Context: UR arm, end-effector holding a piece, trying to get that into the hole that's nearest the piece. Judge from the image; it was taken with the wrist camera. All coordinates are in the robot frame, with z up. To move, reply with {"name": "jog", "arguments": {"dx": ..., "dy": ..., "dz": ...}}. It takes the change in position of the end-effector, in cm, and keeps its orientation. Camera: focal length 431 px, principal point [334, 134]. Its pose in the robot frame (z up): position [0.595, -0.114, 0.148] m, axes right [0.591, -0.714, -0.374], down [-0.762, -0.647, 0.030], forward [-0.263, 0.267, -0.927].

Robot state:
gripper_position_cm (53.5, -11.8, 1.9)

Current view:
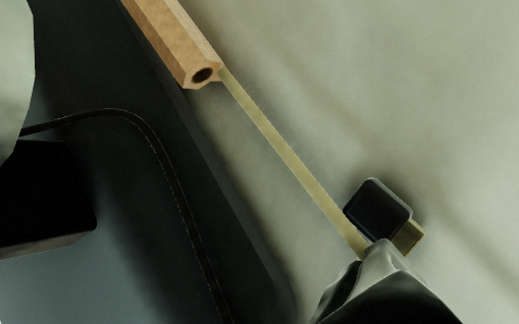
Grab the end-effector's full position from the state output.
(53.5, -11.8, 1.9)
